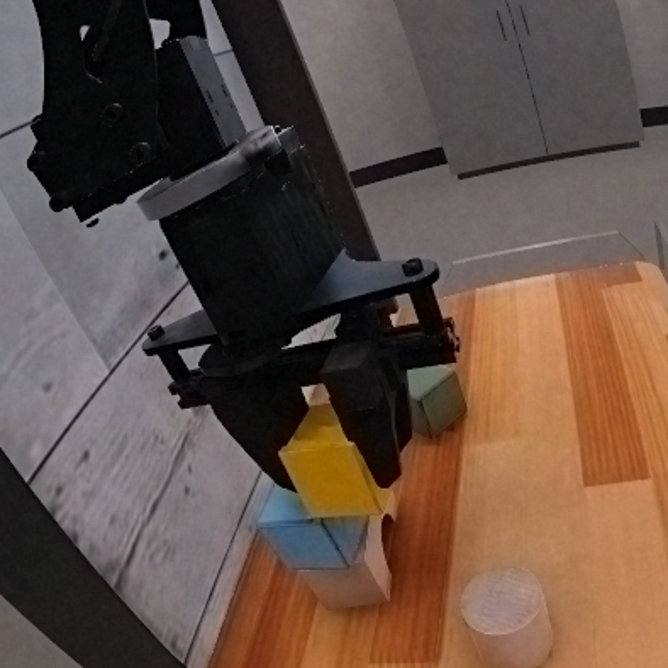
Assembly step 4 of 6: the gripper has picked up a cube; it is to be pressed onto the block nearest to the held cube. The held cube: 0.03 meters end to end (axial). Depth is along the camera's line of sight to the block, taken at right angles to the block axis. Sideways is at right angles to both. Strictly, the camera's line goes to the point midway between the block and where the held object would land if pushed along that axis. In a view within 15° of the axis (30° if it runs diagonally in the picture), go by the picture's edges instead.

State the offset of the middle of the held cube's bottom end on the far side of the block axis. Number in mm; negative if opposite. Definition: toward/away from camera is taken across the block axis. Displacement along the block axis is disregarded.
-32
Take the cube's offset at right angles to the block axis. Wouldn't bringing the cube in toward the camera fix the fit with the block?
No
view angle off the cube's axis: 56 degrees
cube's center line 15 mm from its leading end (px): [343, 457]
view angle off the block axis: 55 degrees
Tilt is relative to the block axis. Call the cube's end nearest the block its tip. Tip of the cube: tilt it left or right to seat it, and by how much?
Right by 3°
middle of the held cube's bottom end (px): [357, 491]
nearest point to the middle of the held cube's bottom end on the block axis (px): [307, 460]
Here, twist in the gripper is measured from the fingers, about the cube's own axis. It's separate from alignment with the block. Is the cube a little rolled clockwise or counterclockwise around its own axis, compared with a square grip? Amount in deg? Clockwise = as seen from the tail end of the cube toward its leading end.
0 degrees
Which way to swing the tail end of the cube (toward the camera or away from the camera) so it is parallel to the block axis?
toward
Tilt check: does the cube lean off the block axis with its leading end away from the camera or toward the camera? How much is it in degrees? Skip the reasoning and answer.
4 degrees toward
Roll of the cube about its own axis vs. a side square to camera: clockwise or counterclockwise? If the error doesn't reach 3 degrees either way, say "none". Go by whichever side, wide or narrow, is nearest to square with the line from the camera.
clockwise
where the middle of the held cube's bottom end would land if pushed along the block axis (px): [361, 497]
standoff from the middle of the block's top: 3 mm
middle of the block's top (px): [311, 466]
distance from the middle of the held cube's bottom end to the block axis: 34 mm
